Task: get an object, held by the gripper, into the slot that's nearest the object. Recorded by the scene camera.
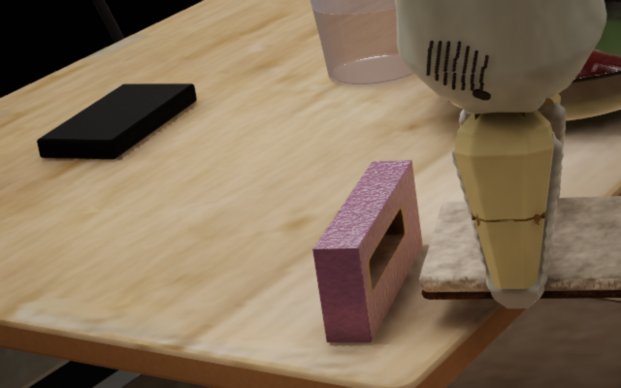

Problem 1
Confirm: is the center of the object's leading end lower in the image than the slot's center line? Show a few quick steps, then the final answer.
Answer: Leading end at (430, 249), slot at (387, 247)
Gap along the axis ≈ 23.6 mm
Pushed straight in, it lands at (386, 250)
Its miss has a component of 2.8 px down in the image
Scale that way ≈ 1.9 px/mm
Offset = 2.8 / 1.9 = 1.5 mm
So: Yes
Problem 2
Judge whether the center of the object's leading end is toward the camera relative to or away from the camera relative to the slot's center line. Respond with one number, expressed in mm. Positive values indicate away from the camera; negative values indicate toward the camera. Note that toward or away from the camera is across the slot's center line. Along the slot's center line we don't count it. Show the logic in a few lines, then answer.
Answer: Leading end at (430, 249), slot at (387, 247)
Gap along the axis ≈ 23.6 mm
Pushed straight in, it lands at (386, 250)
Its miss has a component of 1.0 px toward the camera
Scale that way ≈ 0.5 px/mm
Offset = 1.0 / 0.5 = 2.0 mm
So: -2.0
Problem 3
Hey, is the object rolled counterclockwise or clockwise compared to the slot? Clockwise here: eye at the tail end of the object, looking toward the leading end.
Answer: Counterclockwise
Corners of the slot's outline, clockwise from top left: (401, 206), (404, 234), (372, 291), (368, 261)
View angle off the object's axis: 77 deg
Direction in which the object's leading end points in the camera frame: [-0.95, 0.03, 0.30]
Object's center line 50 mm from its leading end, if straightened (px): (525, 247)
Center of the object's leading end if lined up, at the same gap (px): (431, 246)
